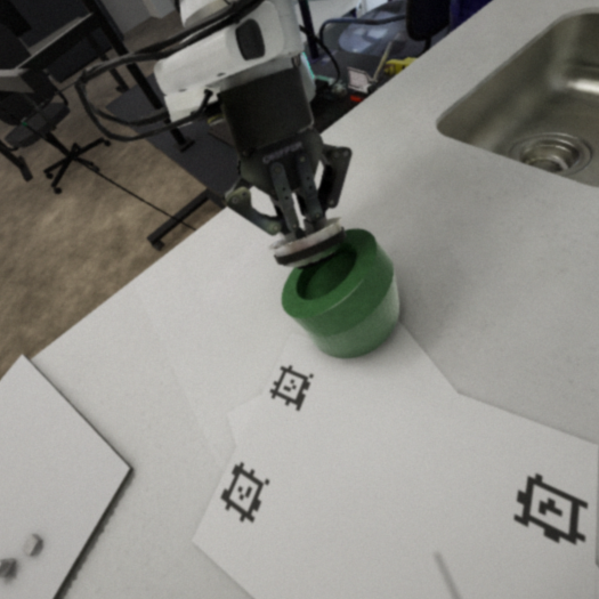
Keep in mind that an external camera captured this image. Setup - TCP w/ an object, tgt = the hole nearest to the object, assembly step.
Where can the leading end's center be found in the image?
(316, 260)
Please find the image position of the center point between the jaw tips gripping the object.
(311, 254)
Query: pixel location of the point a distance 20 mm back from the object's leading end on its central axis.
(308, 242)
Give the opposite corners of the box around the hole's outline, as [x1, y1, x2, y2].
[296, 242, 356, 299]
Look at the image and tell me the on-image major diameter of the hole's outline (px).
74
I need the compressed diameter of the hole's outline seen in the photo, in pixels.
38
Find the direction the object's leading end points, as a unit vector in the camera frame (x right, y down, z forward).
[0.40, 0.92, 0.08]
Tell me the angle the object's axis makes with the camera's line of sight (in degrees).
78.8
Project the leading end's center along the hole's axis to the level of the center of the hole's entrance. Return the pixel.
(325, 269)
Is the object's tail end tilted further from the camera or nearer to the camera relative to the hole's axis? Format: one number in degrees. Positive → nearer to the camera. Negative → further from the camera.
-15.9
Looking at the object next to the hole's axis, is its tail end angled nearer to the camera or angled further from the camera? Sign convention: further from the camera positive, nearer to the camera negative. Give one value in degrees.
15.9
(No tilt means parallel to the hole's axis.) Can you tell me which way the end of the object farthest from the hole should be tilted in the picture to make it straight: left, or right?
Left
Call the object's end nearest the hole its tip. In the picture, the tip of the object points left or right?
left
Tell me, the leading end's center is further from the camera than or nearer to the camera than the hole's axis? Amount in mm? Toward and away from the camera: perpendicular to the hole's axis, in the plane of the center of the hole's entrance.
Hard to tell from this view: somewhere between 8.0 mm nearer and 2.0 mm further. I'd look again from closer, or from another side.
